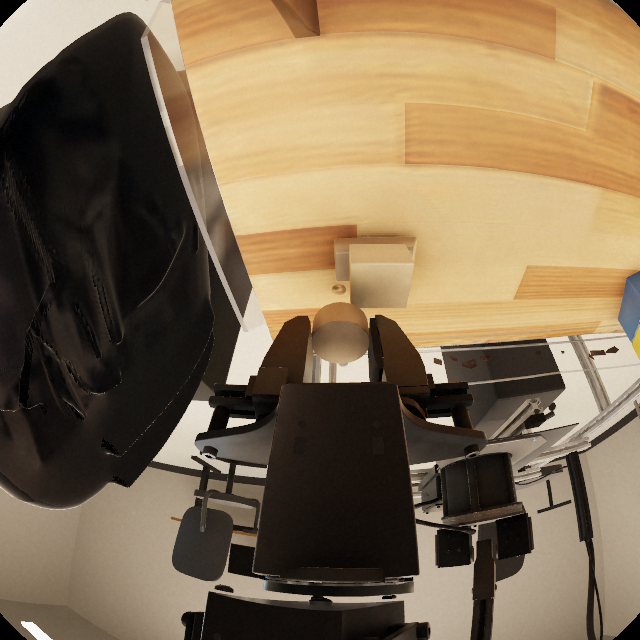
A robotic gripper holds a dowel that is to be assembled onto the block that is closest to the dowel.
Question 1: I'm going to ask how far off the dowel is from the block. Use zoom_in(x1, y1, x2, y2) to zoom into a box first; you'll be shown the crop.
zoom_in(220, 190, 470, 440)
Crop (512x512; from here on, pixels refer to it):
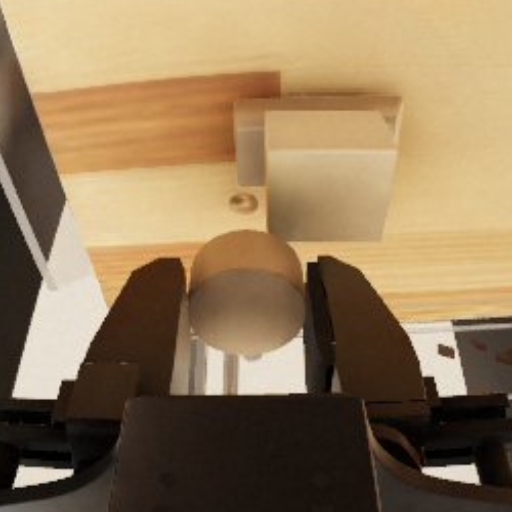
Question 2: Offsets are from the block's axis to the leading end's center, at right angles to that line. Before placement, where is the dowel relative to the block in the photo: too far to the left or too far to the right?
It's too far to the left.
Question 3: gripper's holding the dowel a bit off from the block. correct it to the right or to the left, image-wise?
to the right
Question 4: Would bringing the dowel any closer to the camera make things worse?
No
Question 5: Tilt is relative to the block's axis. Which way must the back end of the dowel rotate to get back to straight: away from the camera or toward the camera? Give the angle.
Away from the camera, 10°
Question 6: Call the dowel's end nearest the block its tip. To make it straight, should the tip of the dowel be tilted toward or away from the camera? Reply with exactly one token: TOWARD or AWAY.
TOWARD
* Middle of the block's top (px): x=329, y=200
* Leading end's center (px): x=246, y=274
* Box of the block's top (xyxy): [266, 150, 399, 244]
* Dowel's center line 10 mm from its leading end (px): x=246, y=302
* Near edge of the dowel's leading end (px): x=241, y=228
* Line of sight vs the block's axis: 43°
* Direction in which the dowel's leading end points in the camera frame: [0.05, -0.62, 0.78]
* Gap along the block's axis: 0.93 cm
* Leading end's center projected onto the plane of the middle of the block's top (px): x=246, y=246
